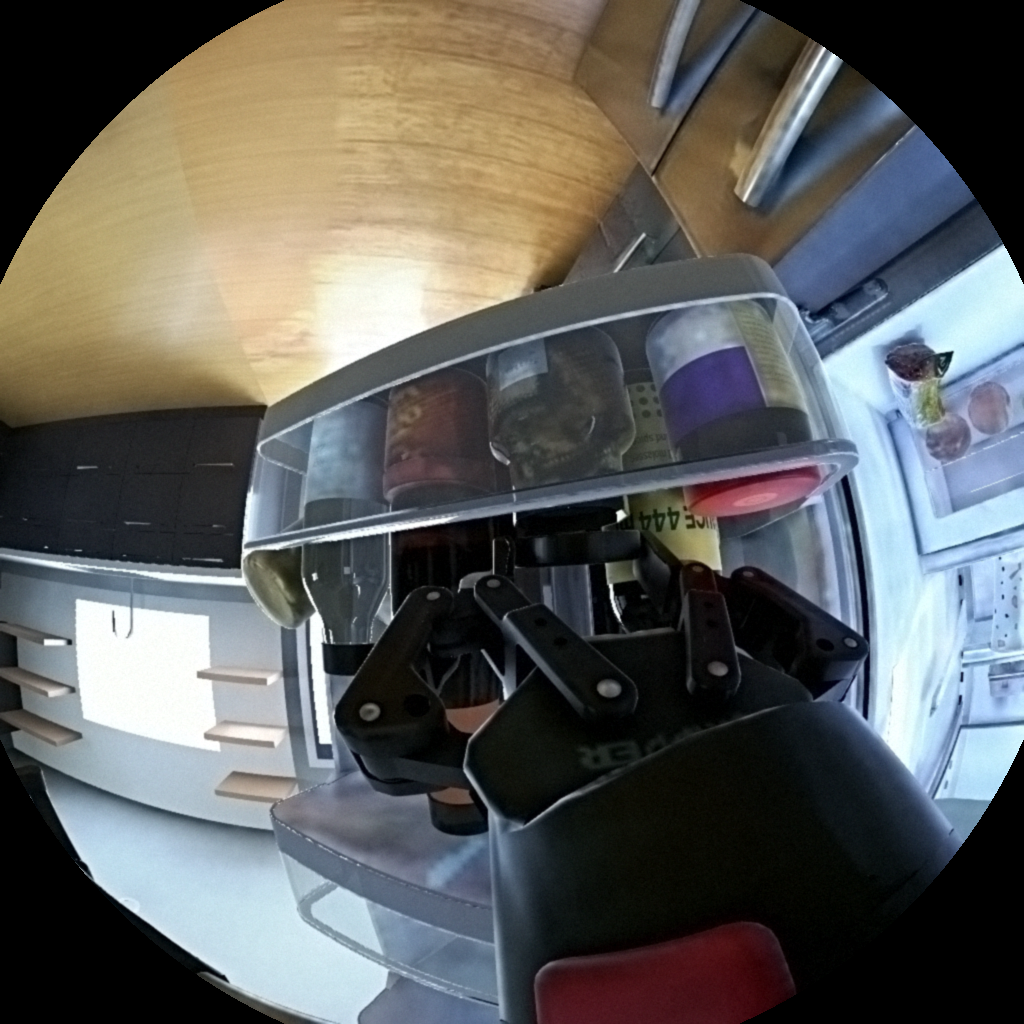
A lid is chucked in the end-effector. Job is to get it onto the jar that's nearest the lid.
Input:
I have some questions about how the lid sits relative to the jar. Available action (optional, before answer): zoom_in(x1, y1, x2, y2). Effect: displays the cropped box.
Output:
zoom_in(460, 440, 700, 680)
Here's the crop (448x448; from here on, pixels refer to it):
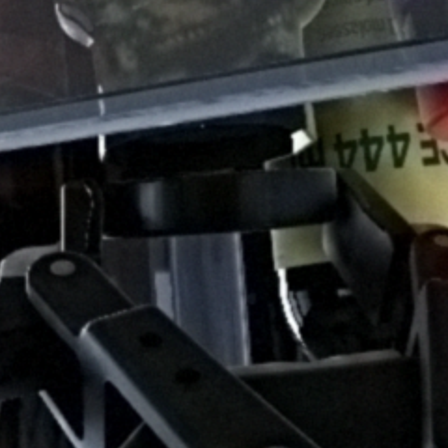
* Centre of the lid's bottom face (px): (210, 179)
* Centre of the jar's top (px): (208, 153)
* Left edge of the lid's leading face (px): (86, 187)
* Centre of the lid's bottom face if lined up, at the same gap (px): (210, 181)
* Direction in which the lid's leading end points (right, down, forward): [-0.06, -0.99, 0.11]

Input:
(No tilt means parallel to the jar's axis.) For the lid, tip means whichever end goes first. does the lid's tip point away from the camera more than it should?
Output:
no

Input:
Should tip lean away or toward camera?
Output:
away

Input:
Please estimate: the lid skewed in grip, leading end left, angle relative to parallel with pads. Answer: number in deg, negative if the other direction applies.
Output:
+1
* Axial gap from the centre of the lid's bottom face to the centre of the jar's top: 7 mm
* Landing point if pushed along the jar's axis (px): (207, 151)
